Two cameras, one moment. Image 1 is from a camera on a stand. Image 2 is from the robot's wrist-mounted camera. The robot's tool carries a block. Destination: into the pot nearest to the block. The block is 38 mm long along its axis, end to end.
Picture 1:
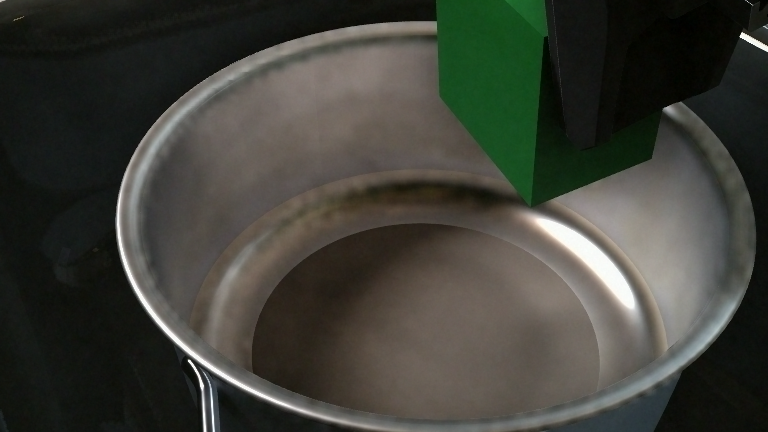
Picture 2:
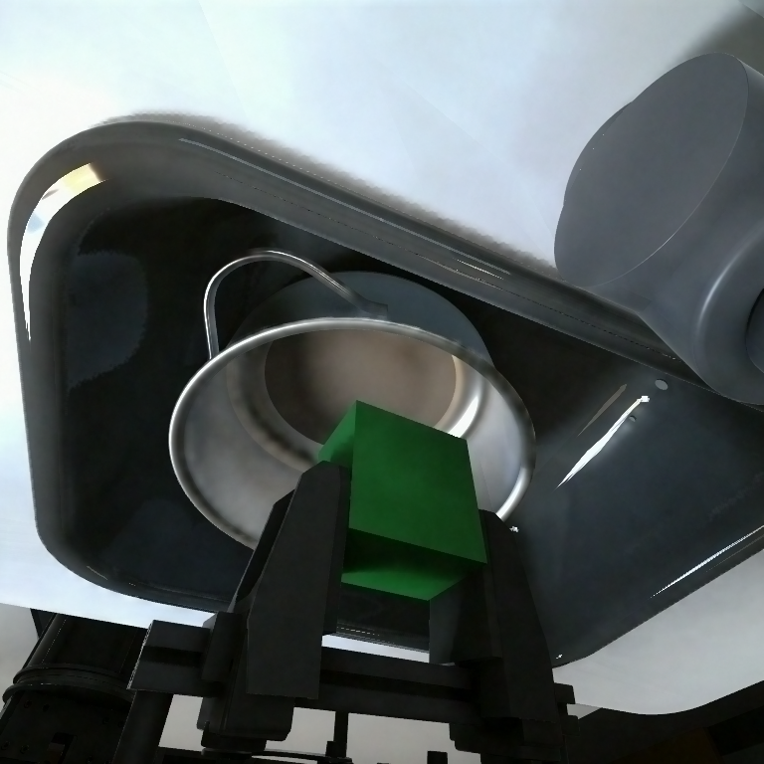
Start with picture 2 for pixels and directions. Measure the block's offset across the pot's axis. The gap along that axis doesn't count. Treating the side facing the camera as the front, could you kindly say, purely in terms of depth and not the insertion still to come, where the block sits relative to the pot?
In front of it
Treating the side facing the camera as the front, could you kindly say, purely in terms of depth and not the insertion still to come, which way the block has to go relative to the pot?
Toward the back
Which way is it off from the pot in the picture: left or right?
Right
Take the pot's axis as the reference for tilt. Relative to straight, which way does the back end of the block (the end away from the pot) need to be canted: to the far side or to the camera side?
Camera side
